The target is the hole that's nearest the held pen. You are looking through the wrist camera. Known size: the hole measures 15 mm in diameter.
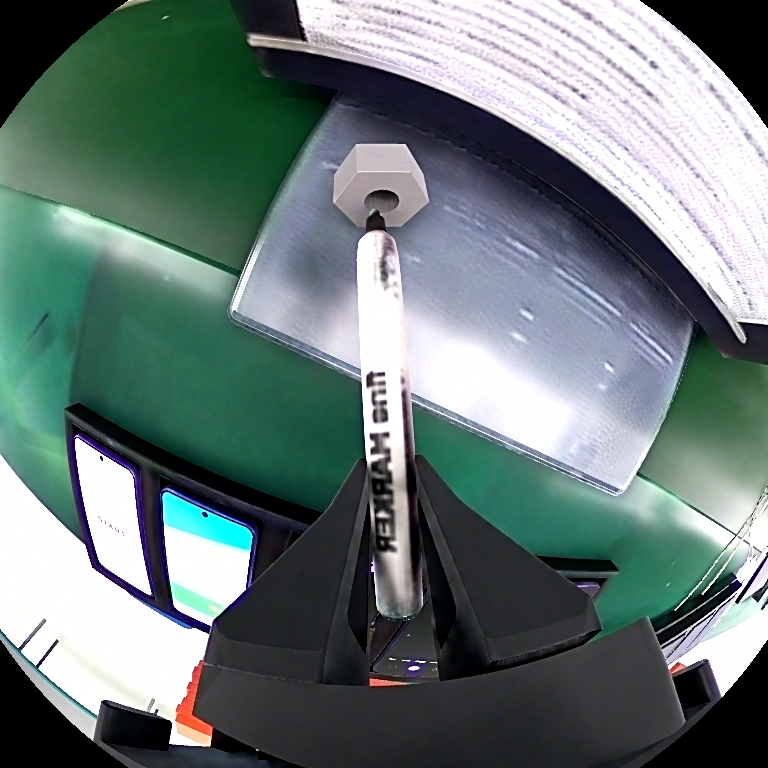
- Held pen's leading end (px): [374, 209]
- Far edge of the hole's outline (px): [382, 213]
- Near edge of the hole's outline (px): [380, 189]
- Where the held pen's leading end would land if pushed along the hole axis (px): [374, 204]
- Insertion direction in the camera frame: [-0.06, -0.98, 0.20]
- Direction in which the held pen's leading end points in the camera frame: [-0.06, -0.98, 0.18]
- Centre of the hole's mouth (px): [381, 201]
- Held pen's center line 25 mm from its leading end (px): [377, 255]

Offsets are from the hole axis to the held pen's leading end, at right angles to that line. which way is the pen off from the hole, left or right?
left

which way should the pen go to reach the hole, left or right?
right

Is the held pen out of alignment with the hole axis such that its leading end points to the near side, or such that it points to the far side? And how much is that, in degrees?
Near side, 0.6°

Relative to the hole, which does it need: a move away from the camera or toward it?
toward

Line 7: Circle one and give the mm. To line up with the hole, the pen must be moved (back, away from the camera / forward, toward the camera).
Forward, toward the camera, 2 mm
